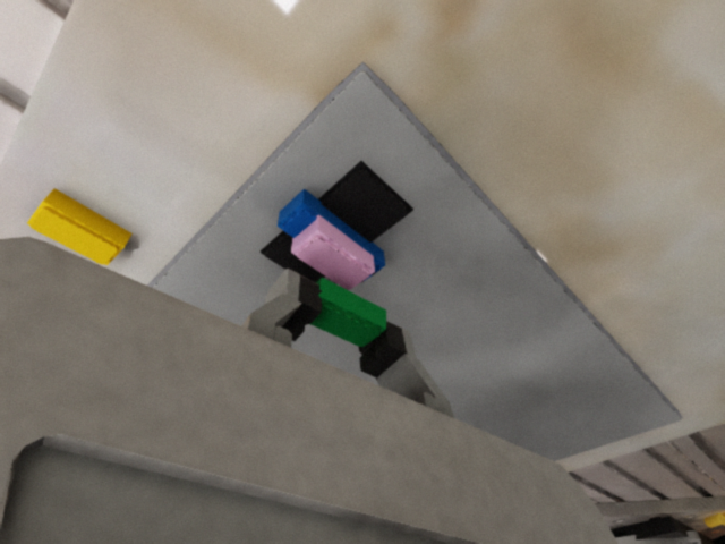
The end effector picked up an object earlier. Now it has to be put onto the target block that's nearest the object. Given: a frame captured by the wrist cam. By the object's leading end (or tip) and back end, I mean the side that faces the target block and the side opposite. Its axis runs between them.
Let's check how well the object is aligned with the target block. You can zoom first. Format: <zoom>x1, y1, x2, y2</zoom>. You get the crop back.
<zoom>260, 190, 410, 340</zoom>
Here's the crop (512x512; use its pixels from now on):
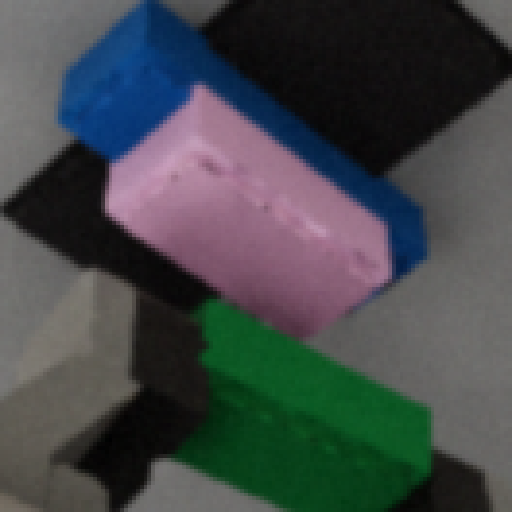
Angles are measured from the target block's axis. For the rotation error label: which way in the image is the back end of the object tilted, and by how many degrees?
Left, 5°
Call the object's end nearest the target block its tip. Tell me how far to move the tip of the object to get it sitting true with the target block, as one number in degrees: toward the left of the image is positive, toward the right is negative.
5°
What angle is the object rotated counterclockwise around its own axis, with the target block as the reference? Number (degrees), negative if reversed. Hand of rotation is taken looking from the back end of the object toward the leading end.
10
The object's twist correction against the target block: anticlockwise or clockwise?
The twist correction is clockwise.
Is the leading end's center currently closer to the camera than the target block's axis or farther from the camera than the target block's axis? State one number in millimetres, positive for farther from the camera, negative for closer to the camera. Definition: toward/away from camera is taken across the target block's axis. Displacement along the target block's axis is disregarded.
13.4
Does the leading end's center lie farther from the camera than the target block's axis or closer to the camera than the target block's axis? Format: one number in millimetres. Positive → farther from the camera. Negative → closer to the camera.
13.4
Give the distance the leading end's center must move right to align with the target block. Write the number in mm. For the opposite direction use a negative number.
-3.9
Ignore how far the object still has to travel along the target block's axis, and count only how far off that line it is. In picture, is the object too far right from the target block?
Yes
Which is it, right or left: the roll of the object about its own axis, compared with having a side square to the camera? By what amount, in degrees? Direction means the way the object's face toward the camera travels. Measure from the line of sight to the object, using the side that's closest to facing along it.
31 degrees right
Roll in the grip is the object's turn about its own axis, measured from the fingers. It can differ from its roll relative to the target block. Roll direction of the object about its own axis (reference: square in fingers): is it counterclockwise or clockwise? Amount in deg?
1 degree counterclockwise
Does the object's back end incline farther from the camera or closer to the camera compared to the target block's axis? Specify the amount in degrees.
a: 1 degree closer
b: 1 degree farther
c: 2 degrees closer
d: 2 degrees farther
d
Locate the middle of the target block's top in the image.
(252, 258)
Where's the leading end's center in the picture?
(286, 388)
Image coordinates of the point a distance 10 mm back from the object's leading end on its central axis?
(279, 456)
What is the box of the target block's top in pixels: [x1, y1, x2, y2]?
[114, 155, 382, 347]
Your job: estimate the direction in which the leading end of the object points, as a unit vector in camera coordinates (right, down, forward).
[0.05, -0.73, 0.69]
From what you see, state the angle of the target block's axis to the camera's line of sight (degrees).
43
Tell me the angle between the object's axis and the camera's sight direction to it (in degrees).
51
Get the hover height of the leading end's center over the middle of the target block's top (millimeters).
8.6
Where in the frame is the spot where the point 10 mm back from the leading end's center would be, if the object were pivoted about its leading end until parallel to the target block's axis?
(288, 454)
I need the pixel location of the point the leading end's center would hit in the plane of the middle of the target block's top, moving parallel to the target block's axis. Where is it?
(285, 336)
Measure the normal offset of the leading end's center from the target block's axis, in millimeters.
14.0
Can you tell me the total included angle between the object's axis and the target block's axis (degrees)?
6
